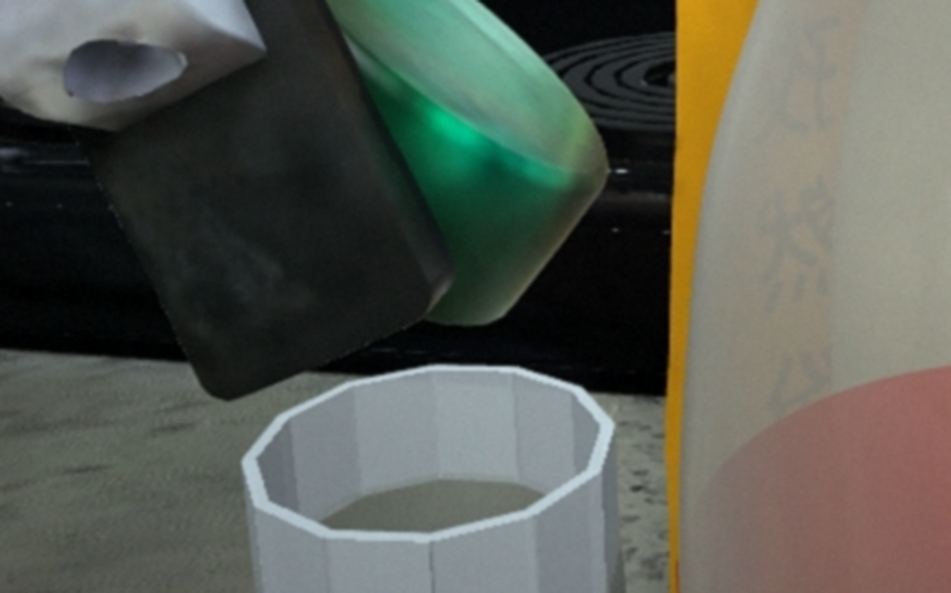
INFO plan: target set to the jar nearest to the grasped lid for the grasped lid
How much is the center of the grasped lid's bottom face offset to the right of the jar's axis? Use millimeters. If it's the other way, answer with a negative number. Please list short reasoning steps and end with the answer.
Lower end at [339, 174], jar at [431, 441]
Gap along the axis ≈ 27.2 mm
Pushed straight on, it lands at [361, 429]
Its miss has a component of 68.5 px to the left
Scale that way ≈ 10.1 px/mm
Offset = 68.5 / 10.1 = 6.8 mm
=> -6.8
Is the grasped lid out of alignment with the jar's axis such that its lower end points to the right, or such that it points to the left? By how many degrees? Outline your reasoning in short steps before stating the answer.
Lower end at [339, 174]
10 mm back along its center line: [399, 96]
If it were straight, that would be at [330, 74]
The difference has a component of 66.5 px to the right
At about 10.64 px/mm, that's 66.5 / 10.64 = 6.2 mm
Its top leans asin(6.2 / 10) = 38° that way, so its lower end points to the left
=> left, 38°
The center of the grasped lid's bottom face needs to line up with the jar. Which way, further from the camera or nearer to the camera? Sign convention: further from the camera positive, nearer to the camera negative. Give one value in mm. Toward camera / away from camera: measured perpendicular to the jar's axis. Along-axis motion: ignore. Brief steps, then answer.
Lower end at [339, 174], jar at [431, 441]
Gap along the axis ≈ 27.2 mm
Pushed straight on, it lands at [361, 429]
Its miss has a component of 21.6 px further from the camera
Scale that way ≈ 4.55 px/mm
Offset = 21.6 / 4.55 = 4.7 mm
=> -4.7
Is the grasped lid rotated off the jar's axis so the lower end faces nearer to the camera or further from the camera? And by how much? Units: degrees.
further, 11°
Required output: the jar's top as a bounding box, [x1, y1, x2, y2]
[241, 364, 613, 542]
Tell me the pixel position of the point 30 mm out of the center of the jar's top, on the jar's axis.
[409, 153]
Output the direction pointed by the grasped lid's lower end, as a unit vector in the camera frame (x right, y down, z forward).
[-0.62, 0.76, 0.19]
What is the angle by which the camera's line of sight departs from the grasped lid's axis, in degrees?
68°
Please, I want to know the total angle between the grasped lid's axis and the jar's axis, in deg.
40°
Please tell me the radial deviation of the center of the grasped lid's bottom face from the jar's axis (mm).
8.3 mm
